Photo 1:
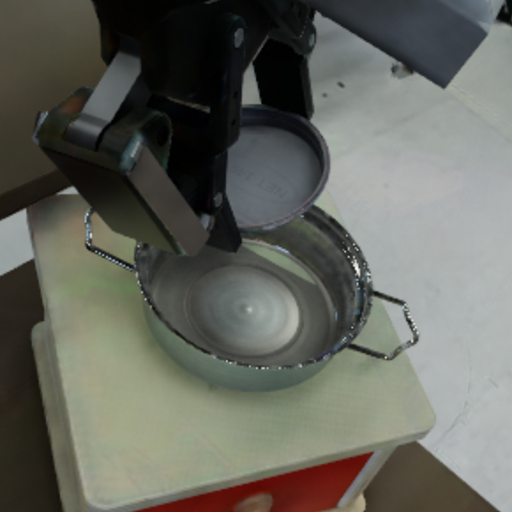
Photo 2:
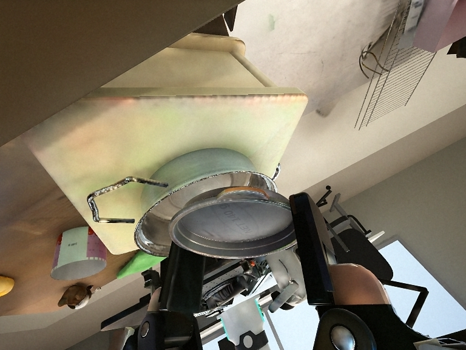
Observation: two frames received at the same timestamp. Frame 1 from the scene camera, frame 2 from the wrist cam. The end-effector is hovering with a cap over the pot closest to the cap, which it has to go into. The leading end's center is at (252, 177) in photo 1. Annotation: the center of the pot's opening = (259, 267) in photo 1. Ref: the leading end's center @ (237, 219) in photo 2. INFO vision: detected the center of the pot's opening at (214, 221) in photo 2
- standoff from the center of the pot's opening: 19.0 mm
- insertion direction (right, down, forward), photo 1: [-0.32, 0.60, 0.73]
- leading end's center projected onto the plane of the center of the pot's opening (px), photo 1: (243, 208)
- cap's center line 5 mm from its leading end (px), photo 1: (250, 169)
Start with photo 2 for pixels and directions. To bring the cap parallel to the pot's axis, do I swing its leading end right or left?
left
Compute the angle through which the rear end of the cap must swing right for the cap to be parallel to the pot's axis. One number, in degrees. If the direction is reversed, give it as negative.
20
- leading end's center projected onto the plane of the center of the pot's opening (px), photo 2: (224, 191)
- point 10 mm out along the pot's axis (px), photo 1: (264, 251)
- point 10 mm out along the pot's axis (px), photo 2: (219, 234)
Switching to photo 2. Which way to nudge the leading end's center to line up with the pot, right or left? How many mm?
left, 13.2 mm
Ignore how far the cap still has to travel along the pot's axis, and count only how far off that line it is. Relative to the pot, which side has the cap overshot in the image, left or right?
Right
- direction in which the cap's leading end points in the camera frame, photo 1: [0.00, 0.50, 0.87]
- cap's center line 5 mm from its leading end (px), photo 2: (237, 228)
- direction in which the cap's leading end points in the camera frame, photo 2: [-0.02, -0.75, 0.66]
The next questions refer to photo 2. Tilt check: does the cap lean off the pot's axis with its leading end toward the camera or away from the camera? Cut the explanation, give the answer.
away
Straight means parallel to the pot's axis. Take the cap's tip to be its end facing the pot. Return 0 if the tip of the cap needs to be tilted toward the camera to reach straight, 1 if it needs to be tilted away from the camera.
0
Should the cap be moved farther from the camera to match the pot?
Yes
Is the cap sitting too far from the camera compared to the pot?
No
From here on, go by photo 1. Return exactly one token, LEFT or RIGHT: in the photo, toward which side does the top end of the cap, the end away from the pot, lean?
LEFT
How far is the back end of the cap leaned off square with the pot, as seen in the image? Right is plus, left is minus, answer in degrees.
-17°
